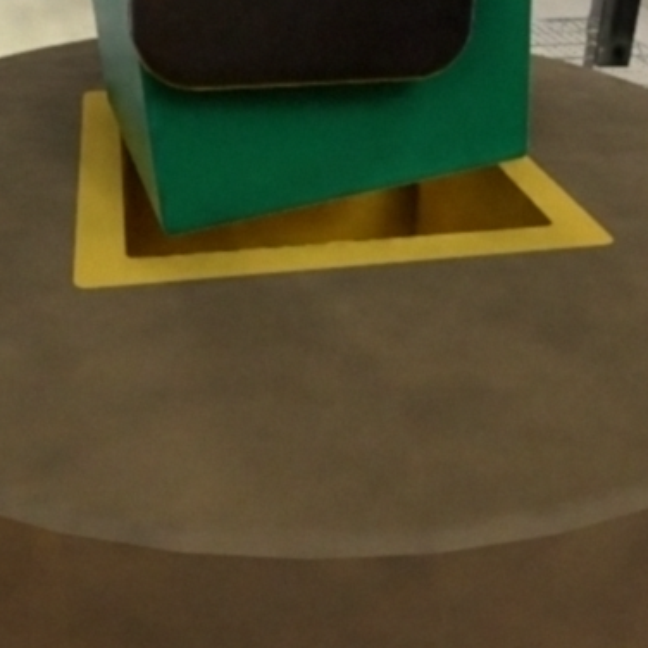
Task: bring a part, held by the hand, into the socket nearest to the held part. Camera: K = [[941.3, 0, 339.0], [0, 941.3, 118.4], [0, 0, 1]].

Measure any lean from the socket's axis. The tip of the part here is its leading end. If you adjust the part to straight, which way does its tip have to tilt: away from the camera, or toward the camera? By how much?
Toward the camera, 2 degrees
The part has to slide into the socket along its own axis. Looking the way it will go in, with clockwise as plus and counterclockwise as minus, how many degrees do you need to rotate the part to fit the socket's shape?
+7°
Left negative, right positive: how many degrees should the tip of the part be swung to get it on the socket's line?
-5°
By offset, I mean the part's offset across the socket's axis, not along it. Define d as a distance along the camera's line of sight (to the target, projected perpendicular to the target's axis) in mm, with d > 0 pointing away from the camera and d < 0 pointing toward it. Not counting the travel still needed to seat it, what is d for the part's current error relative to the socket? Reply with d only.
1.6
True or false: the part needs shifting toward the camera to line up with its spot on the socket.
True
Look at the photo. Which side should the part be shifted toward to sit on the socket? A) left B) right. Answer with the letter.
B
